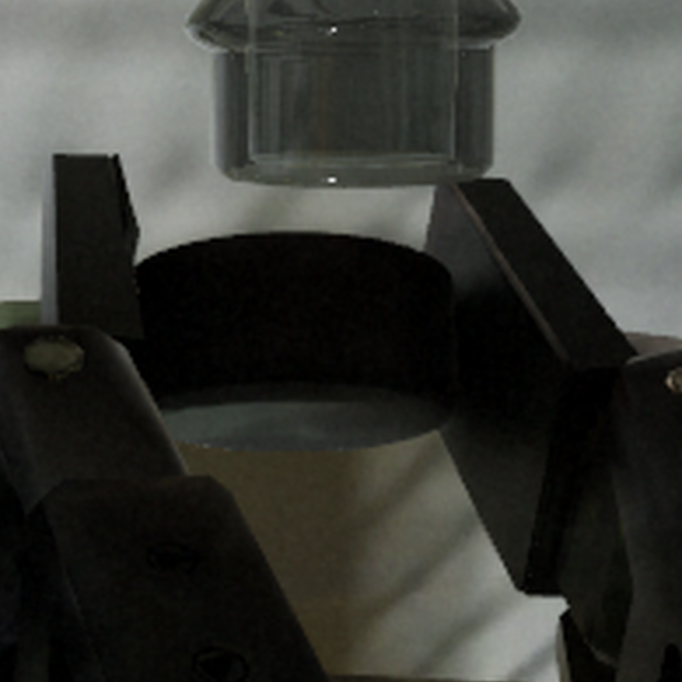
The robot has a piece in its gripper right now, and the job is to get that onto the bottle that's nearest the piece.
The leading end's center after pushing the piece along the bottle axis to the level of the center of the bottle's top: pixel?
(285, 168)

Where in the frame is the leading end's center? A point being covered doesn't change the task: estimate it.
(285, 284)

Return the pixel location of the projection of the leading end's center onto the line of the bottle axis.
(349, 295)

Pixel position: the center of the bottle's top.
(349, 175)

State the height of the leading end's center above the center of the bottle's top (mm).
10.7

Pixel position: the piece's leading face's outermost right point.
(452, 281)

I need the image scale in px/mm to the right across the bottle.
11.5

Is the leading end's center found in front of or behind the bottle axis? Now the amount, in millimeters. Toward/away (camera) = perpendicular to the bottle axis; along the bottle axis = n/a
Can't tell exactly from this view: probably between 0.0 mm and 13.0 mm behind. A closer look or another angle would help.

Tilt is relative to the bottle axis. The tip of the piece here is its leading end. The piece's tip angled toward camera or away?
away

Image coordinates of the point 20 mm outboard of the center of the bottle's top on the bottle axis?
(348, 397)

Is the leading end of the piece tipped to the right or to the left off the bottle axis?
left

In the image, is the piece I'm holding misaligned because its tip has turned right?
No

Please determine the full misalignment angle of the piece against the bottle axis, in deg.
27.1
